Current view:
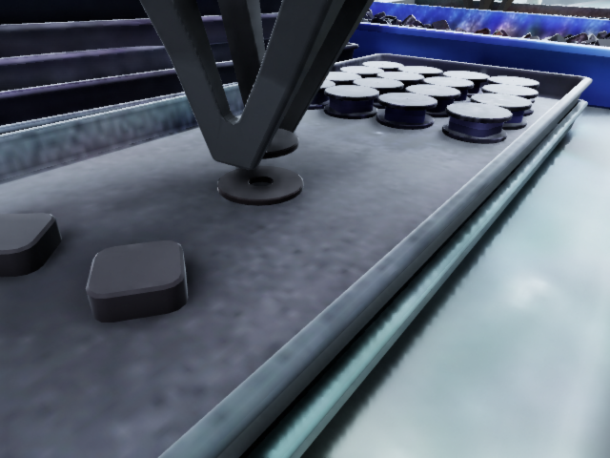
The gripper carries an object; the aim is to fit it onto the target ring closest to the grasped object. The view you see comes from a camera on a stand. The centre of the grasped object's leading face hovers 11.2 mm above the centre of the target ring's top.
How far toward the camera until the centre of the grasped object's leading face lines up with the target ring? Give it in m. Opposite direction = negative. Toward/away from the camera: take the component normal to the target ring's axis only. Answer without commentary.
0.0053

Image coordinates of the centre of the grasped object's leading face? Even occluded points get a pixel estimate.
(255, 144)

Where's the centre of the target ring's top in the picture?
(260, 181)

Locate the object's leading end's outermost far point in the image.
(255, 131)

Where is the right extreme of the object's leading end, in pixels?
(298, 144)

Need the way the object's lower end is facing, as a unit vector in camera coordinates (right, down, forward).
[-0.03, 0.87, 0.49]

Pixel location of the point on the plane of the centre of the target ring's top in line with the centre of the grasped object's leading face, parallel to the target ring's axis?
(256, 175)

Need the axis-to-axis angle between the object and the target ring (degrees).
0
